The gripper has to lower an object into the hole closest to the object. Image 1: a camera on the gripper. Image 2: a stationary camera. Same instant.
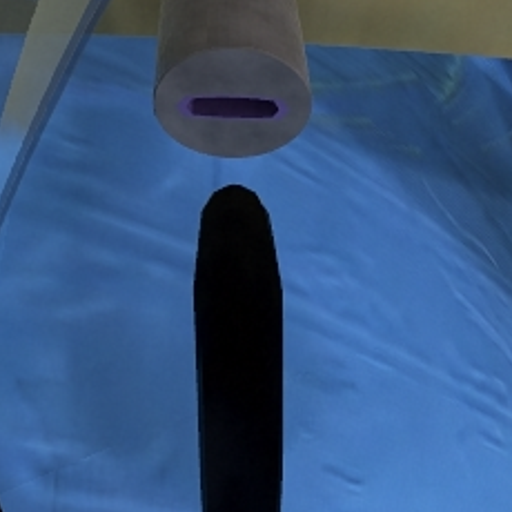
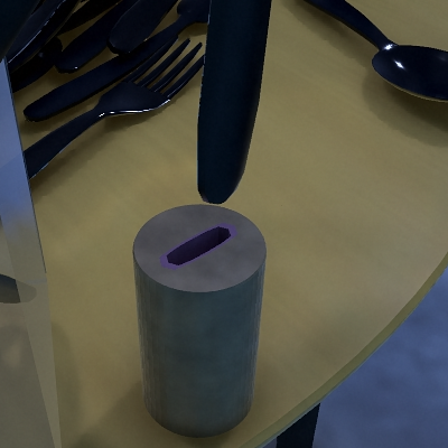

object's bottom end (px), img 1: (235, 189)
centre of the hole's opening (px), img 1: (232, 107)
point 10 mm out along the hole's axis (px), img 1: (234, 144)
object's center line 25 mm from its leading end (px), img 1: (235, 316)
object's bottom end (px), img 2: (219, 198)
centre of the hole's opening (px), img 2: (198, 245)
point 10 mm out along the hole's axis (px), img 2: (199, 208)
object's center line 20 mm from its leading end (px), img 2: (227, 112)
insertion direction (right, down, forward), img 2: [0.08, 0.72, 0.69]
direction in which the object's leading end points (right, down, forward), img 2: [0.04, 0.68, 0.73]
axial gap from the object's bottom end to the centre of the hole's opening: 15.7 mm
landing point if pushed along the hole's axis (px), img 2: (217, 258)
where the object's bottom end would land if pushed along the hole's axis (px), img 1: (233, 128)
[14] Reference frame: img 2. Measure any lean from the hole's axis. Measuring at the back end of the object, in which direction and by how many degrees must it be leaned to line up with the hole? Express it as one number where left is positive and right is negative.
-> +2.5°
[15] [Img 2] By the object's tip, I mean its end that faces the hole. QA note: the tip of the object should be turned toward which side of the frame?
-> Right
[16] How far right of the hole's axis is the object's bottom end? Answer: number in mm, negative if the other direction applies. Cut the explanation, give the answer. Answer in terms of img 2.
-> 3.8
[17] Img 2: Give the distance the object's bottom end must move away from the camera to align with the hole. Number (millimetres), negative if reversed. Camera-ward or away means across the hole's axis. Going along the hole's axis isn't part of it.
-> 3.9
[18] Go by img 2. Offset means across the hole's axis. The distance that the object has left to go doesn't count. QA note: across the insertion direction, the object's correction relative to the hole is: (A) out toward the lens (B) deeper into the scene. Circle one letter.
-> B
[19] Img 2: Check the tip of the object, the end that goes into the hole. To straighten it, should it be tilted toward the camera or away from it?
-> Toward the camera
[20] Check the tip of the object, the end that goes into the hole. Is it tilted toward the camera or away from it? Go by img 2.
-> Away from it
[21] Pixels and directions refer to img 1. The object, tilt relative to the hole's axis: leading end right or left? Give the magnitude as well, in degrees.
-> 0.6° right
